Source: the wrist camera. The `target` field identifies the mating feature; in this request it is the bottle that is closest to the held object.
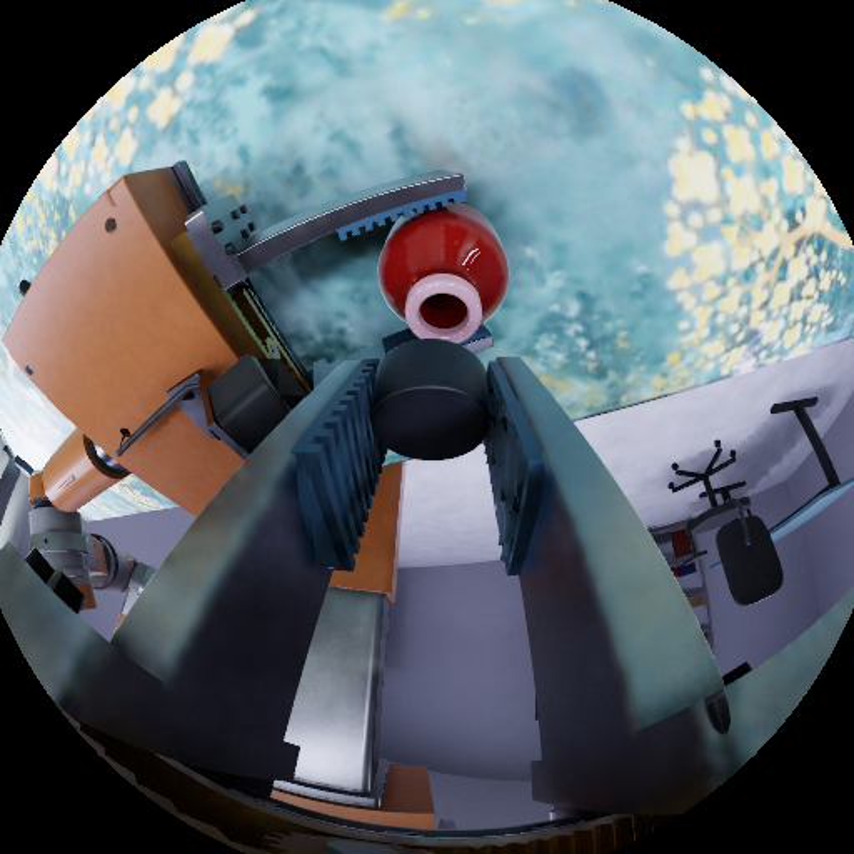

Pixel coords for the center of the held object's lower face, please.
(431, 382)
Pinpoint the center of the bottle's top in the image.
(443, 316)
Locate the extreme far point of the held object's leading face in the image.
(430, 418)
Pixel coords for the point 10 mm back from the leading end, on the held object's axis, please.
(429, 415)
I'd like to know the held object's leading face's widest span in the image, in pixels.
111 px
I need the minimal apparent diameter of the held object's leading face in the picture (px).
81 px
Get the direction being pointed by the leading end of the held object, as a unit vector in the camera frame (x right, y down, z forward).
[0.04, -0.78, 0.62]
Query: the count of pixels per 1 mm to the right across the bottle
3.6
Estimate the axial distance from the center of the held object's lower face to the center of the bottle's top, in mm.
23.6 mm
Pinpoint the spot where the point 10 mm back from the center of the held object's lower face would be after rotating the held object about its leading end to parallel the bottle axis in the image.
(429, 416)
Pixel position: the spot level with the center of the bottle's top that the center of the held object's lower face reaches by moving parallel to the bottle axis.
(434, 325)
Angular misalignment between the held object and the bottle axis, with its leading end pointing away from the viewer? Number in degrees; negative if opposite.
1
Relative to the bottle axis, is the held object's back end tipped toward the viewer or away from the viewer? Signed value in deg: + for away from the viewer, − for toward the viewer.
-1
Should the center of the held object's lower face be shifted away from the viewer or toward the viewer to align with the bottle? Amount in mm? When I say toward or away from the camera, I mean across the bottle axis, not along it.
Toward, 2.9 mm
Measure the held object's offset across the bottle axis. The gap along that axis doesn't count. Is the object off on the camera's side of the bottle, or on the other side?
the other side
